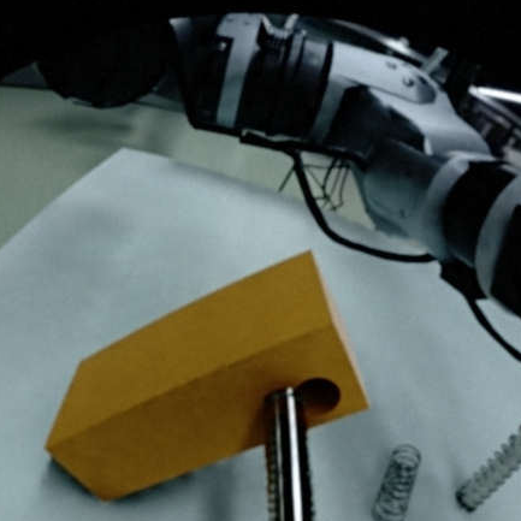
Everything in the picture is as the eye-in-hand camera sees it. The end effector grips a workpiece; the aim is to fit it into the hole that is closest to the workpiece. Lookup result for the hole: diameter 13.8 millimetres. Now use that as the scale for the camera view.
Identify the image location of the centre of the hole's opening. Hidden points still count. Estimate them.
x=316, y=397

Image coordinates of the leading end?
x=283, y=402

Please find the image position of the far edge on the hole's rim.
x=318, y=415

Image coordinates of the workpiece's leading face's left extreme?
x=263, y=404

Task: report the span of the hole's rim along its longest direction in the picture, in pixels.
49

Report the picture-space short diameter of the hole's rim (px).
37

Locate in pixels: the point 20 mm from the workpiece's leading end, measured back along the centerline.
x=287, y=458

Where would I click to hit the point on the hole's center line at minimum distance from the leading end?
x=317, y=399

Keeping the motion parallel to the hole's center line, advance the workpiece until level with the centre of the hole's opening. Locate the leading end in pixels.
x=283, y=400

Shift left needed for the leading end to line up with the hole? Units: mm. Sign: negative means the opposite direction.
-9.4

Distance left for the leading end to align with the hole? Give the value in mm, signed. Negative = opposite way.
-9.4

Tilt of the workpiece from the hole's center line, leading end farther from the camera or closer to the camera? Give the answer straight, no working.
Closer
